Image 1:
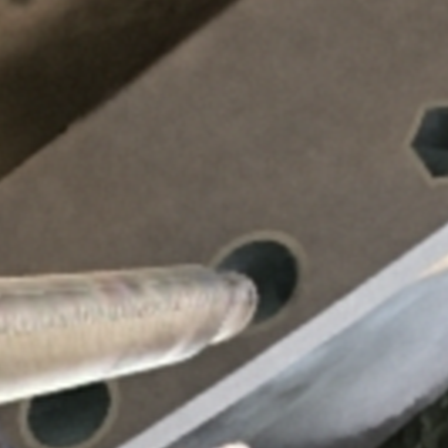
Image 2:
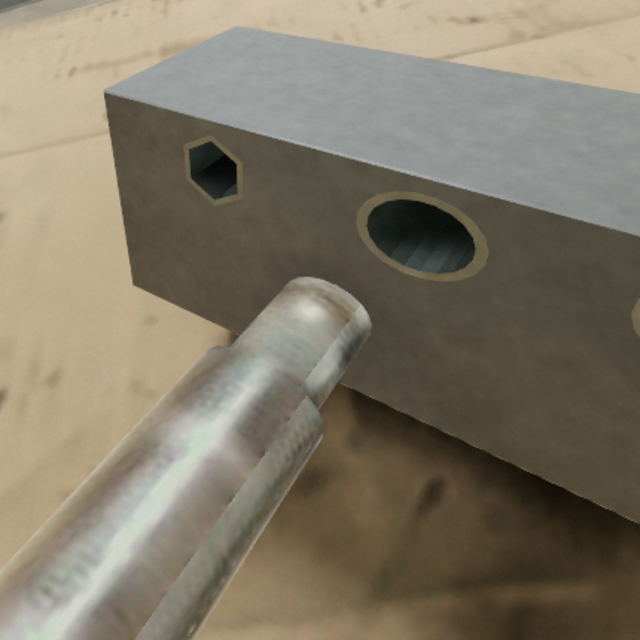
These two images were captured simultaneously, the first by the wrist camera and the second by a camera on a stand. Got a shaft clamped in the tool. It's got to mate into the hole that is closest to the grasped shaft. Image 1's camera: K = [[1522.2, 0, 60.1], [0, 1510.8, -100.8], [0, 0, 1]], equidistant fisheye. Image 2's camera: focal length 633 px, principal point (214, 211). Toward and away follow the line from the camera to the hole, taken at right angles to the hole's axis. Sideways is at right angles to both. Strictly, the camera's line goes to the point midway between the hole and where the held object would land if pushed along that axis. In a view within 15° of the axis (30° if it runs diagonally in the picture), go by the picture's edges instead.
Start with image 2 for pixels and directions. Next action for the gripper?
Move the shaft 0.0037 m right and 0.0027 m away from the camera. Then slide it straight in.
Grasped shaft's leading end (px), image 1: (220, 307)
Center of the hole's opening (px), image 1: (252, 283)
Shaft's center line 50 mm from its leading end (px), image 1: (64, 333)
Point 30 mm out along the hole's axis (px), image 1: (184, 295)
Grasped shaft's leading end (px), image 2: (327, 308)
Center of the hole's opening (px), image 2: (418, 237)
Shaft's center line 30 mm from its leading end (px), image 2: (183, 490)
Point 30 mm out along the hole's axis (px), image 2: (328, 355)
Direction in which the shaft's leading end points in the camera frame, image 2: [0.58, -0.48, 0.66]
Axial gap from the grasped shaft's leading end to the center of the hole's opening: 0.0262 m
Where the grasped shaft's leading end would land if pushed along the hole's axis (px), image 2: (407, 211)
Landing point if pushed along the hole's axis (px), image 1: (276, 296)
